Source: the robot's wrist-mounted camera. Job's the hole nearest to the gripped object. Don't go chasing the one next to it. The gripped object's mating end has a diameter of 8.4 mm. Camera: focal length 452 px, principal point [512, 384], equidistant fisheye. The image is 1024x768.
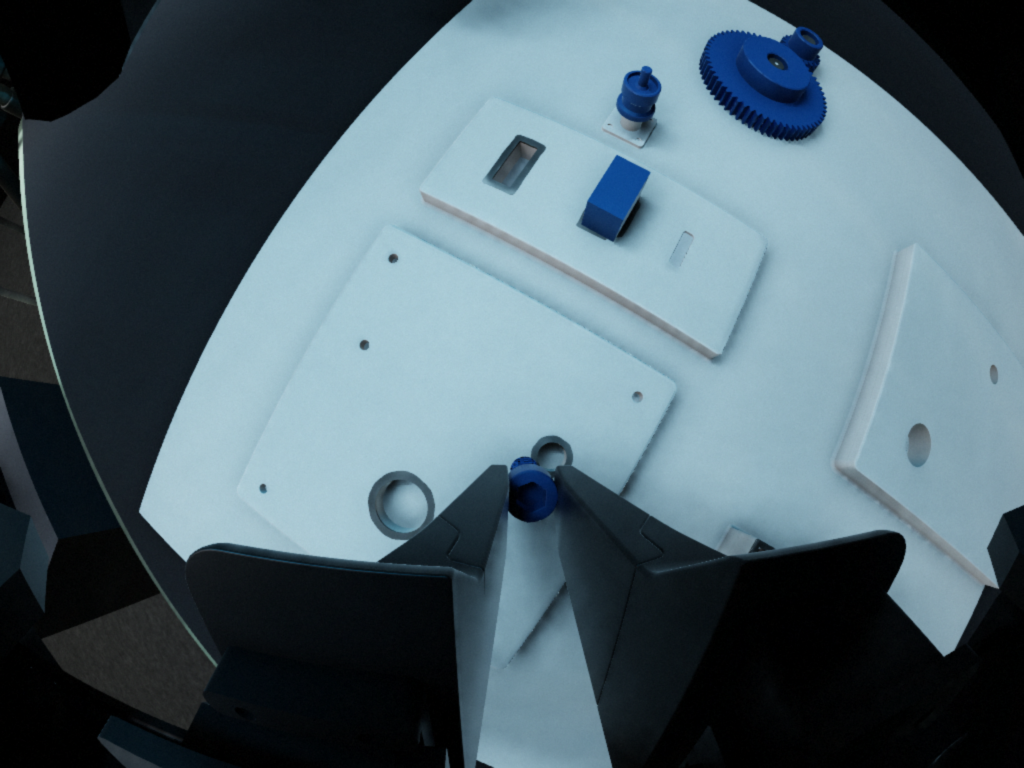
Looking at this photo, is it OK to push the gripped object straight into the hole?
No. Swing the gripped object's tail end 4° to the left and 7° toward the top of the picture, pivoting on its leading end. Move the gripped object 8.3 mm to the right and 3.6 mm toward the top of the picture. Then push it straight in.
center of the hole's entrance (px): [552, 457]
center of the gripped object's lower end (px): [524, 469]
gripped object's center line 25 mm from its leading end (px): [530, 491]
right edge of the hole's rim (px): [566, 456]
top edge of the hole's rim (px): [552, 442]
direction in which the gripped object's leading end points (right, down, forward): [-0.03, -0.02, 1.00]
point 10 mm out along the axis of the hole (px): [553, 459]
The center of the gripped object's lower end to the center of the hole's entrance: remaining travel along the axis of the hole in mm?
Unclear from nearly end-on: about 0 to 6 mm. A side view would settle it.
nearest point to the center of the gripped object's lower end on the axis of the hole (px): [552, 457]
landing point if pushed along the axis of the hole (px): [524, 469]
